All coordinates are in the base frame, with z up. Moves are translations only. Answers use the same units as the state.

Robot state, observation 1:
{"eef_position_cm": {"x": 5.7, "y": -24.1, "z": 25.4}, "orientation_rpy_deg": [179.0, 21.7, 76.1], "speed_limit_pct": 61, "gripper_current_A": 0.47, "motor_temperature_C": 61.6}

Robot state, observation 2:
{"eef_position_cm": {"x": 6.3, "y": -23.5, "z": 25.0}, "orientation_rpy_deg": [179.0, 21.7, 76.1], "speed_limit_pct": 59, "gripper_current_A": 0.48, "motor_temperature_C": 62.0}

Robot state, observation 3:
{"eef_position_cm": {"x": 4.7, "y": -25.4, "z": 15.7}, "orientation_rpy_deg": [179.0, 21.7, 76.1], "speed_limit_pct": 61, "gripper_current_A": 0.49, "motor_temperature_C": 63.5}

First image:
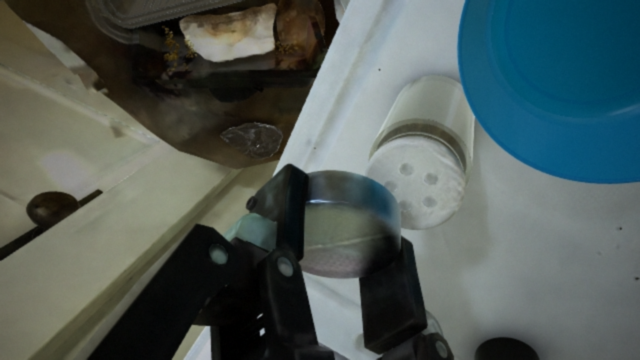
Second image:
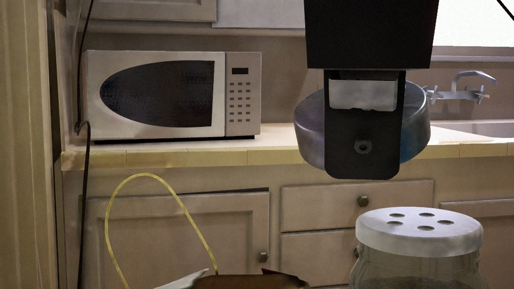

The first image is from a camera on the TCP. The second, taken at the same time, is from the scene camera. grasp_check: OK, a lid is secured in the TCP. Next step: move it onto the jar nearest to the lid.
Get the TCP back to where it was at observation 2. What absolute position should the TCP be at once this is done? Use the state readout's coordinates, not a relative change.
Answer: {"x": 6.3, "y": -23.5, "z": 25.0}
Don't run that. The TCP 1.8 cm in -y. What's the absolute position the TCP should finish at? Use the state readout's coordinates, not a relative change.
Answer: {"x": 4.7, "y": -27.2, "z": 15.7}
